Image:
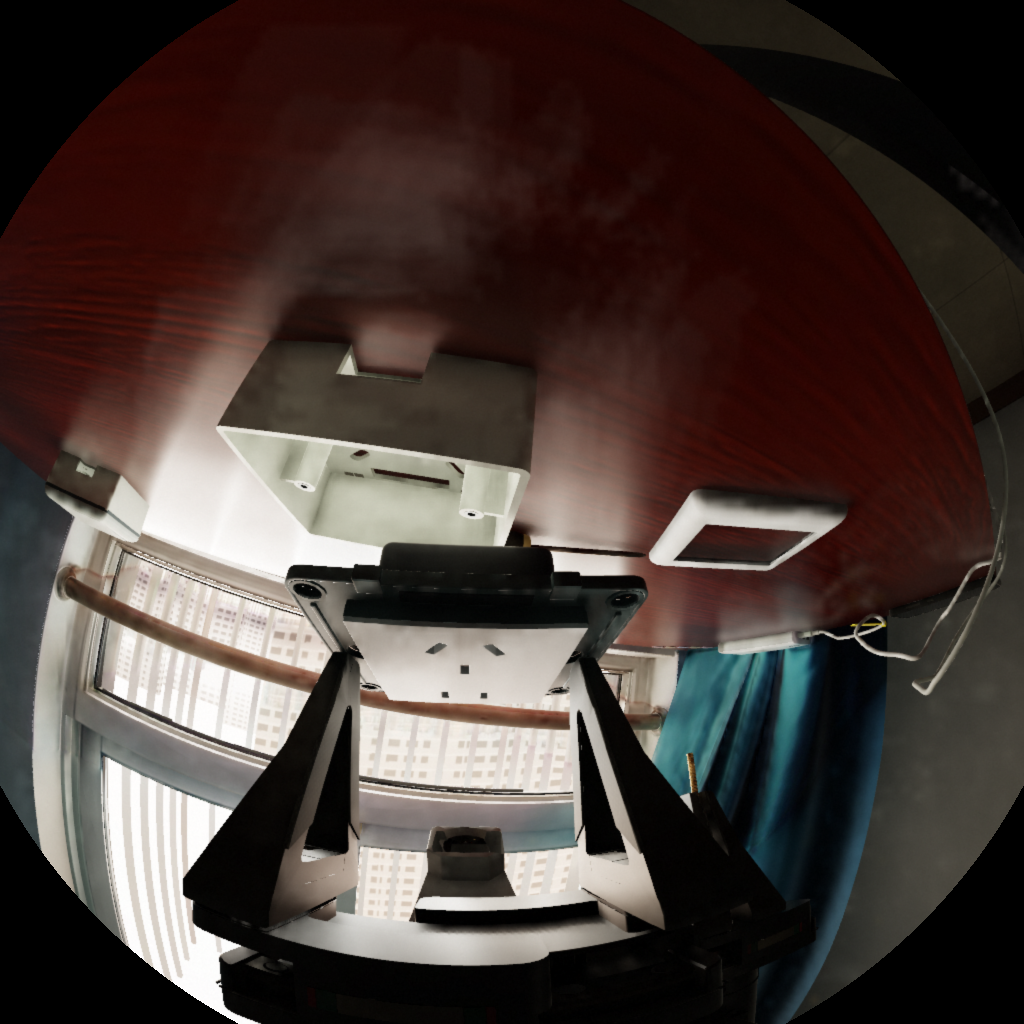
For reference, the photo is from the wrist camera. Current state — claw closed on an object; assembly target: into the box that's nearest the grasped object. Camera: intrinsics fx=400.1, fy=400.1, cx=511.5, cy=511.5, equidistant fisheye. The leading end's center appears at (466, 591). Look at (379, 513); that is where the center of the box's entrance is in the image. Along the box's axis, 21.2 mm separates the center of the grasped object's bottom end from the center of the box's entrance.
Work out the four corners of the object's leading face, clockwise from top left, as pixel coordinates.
(384, 537), (551, 543), (525, 627), (405, 623)
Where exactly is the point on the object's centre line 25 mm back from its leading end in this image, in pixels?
(464, 665)
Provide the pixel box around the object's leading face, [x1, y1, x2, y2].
[384, 537, 551, 627]
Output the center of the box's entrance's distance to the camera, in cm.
13.7 cm
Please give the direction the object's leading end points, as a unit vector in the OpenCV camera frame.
[-0.04, -0.75, 0.66]
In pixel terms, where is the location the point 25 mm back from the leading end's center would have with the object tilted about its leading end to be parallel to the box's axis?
(454, 669)
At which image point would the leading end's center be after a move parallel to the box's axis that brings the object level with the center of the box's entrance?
(475, 529)
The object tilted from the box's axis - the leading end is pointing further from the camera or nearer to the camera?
further
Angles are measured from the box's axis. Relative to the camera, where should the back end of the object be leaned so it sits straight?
Away from the camera
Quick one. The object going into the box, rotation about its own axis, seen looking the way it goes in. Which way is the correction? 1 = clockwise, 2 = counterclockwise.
1
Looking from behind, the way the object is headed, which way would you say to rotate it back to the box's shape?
Clockwise.
